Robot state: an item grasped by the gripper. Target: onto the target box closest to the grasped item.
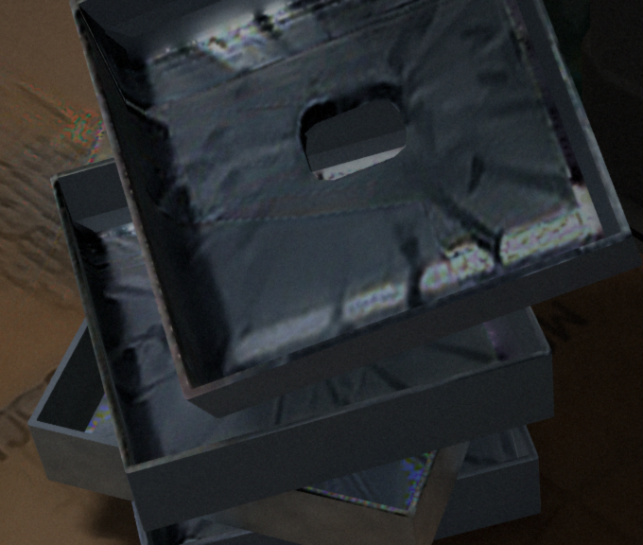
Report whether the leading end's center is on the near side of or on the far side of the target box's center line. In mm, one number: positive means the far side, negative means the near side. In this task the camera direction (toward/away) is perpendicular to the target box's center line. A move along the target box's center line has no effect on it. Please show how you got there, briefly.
Leading end at (357, 143), target box at (283, 258)
Gap along the axis ≈ 44.2 mm
Pushed straight on, it lands at (370, 242)
Its miss has a component of 1.9 px to the far side
Scale that way ≈ 2.33 px/mm
Offset = 1.9 / 2.33 = 0.8 mm
So: 0.8
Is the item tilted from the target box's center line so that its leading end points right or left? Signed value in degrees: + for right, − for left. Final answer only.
12
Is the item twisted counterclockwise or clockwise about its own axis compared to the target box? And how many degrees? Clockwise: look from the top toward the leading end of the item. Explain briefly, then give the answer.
Across its leading end, its midline runs from (158, 221) to (566, 61)
Matched to the target box, that would run from (162, 231) to (561, 52)
So it's rolled about 3° clockwise
So: 3 degrees clockwise
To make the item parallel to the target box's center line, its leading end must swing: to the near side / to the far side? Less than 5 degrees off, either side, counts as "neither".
Near side
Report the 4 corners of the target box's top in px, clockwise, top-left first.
(48, 174), (421, 71), (554, 354), (124, 475)
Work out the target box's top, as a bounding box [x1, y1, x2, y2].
[48, 71, 554, 475]
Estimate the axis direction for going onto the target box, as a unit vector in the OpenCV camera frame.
[0.17, 0.66, 0.73]
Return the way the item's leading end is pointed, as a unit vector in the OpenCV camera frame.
[0.33, 0.24, 0.91]
